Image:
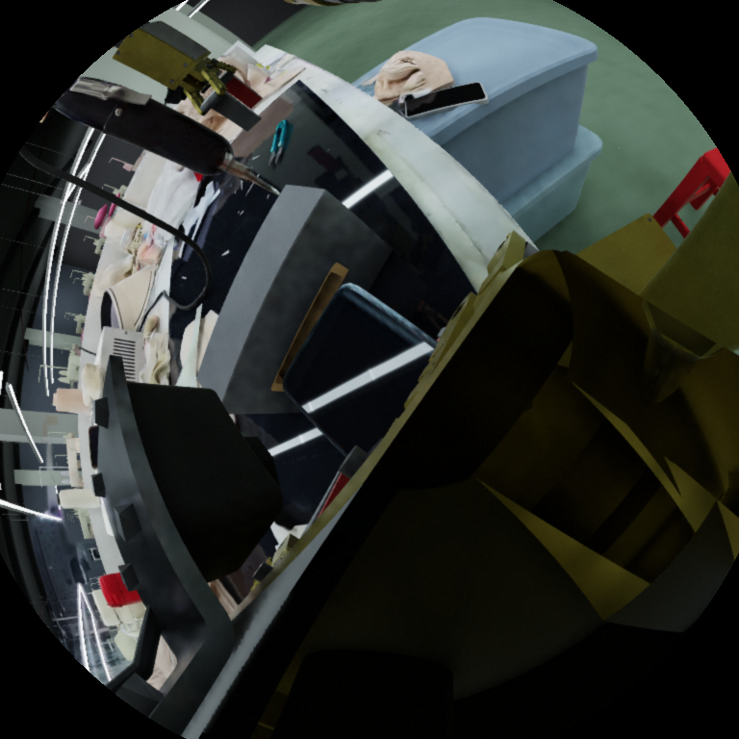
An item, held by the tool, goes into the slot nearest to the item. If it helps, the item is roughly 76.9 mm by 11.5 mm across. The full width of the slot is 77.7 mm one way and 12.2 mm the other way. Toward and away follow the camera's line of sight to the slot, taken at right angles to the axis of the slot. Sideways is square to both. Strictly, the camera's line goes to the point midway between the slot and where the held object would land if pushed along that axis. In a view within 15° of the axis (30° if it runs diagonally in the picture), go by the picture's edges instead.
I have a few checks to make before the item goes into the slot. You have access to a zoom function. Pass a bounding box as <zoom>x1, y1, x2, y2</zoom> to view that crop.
<zoom>190, 220, 430, 460</zoom>
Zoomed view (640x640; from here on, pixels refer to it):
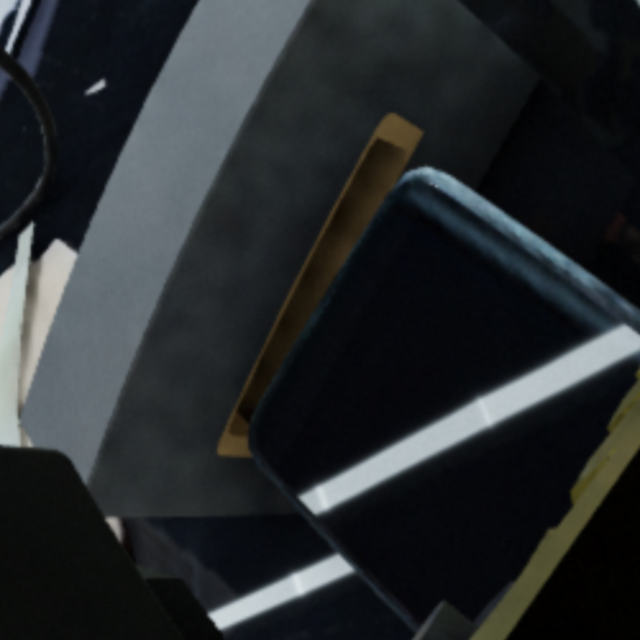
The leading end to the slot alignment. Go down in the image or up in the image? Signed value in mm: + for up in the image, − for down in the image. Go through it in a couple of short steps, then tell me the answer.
Leading end at (329, 306), slot at (313, 294)
Gap along the axis ≈ 7.2 mm
Pushed straight in, it lands at (311, 292)
Its miss has a component of 0.4 px up in the image
Scale that way ≈ 4.38 px/mm
Offset = 0.4 / 4.38 = 0.1 mm
Answer: -0.1
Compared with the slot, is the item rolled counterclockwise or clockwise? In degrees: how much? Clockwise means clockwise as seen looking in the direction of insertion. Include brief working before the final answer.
Across its leading end, its midline runs from (257, 429) to (413, 175)
Matched to the slot, that would run from (259, 429) to (411, 174)
So it's rolled about 1° clockwise
Answer: clockwise, 1°
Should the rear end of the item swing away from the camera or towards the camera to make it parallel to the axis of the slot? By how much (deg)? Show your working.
If it were straight, the item would be seen about 48° from end-on
It's seen about 53° from end-on
Its rear end leans 53 - 48 = 5° away from the camera, so its leading end points towards the camera
Answer: towards, 5°
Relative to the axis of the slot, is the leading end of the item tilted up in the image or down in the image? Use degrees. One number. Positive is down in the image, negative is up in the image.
-3
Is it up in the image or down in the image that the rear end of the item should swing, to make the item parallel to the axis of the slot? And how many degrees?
up, 3°
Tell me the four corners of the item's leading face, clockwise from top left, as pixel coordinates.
(399, 166), (426, 183), (272, 430), (240, 428)
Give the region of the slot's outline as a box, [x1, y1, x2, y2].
[225, 133, 409, 437]
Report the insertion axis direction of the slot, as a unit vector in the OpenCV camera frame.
[-0.71, -0.52, 0.48]
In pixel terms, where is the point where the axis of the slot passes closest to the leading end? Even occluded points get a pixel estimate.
(331, 308)
